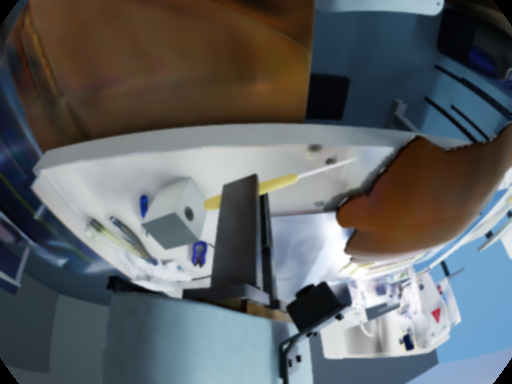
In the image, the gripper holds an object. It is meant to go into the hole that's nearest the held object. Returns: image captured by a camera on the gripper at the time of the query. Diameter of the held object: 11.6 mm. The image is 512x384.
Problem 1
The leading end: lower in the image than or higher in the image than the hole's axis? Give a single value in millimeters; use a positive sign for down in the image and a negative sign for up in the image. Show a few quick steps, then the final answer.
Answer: Leading end at (205, 206), hole at (189, 213)
Gap along the axis ≈ 20.1 mm
Pushed straight in, it lands at (187, 212)
Its miss has a component of 1.9 px up in the image
Scale that way ≈ 1.08 px/mm
Offset = 1.9 / 1.08 = 1.8 mm
So: -1.8

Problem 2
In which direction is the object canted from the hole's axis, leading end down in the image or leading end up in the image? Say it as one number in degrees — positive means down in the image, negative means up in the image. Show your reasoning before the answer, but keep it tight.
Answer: Leading end at (205, 206)
50 mm back along its center line: (256, 189)
If it were straight, that would be at (257, 188)
The difference has a component of 1.1 px down in the image
At about 1.26 px/mm, that's 1.1 / 1.26 = 0.9 mm
Its rear end leans asin(0.9 / 50) = 1° that way, so its leading end points up in the image
So: -1

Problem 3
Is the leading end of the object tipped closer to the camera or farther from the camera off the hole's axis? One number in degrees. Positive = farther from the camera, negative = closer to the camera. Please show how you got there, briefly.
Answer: If it were straight, the object would be seen about 62° from end-on
It's seen about 57° from end-on
Its rear end leans 62 - 57 = 5° closer to the camera, so its leading end points farther from the camera
So: 5
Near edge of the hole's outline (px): (185, 215)
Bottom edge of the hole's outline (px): (191, 221)
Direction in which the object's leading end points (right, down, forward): [-0.90, 0.28, 0.32]
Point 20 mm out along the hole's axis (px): (207, 207)
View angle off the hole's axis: 57°
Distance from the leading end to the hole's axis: 3.5 mm
